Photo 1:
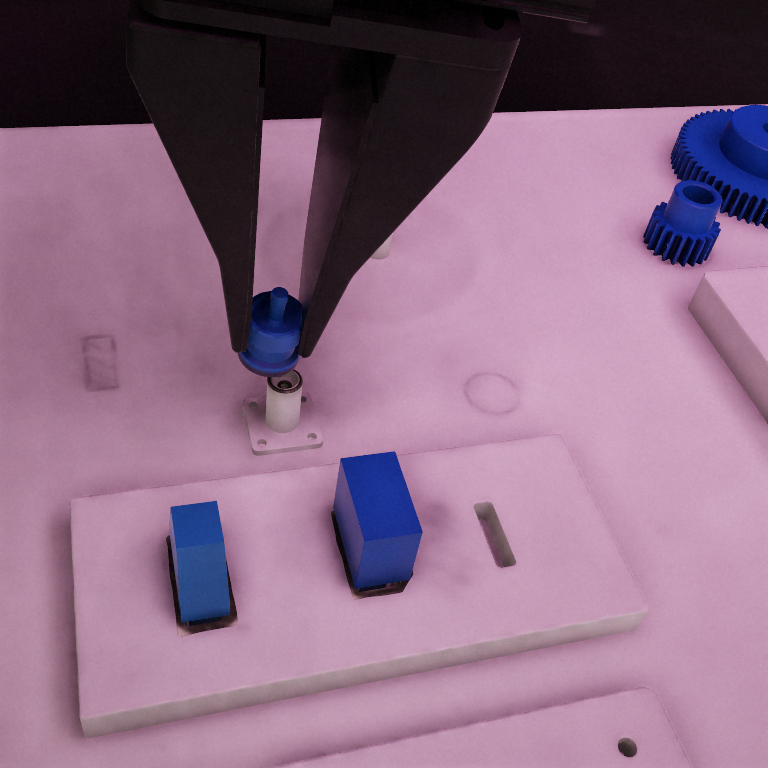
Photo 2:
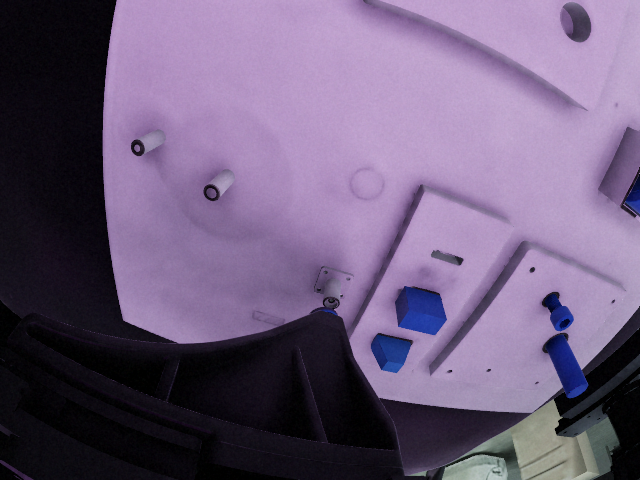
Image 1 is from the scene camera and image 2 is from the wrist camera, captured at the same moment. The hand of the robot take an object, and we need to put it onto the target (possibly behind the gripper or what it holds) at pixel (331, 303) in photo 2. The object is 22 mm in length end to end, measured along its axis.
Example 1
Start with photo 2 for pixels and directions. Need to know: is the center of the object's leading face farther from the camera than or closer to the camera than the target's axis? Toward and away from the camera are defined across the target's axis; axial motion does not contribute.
Farther
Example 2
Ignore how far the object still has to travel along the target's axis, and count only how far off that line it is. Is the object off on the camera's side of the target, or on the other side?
the other side
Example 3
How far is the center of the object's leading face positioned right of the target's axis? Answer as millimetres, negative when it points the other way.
-3.2
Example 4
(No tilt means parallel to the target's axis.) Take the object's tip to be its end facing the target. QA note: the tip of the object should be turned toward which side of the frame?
Right
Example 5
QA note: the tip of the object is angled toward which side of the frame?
Left
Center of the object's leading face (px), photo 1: (268, 353)
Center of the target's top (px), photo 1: (285, 378)
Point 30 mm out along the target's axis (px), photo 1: (291, 282)
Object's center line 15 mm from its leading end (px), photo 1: (276, 313)
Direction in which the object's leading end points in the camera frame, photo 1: [-0.21, 0.56, 0.80]
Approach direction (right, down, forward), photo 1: [-0.12, 0.68, 0.72]
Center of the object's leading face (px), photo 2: (322, 317)
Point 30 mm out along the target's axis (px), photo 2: (325, 351)
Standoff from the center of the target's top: 6.7 mm
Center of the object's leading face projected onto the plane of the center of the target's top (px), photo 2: (324, 307)
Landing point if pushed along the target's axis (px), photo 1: (267, 373)
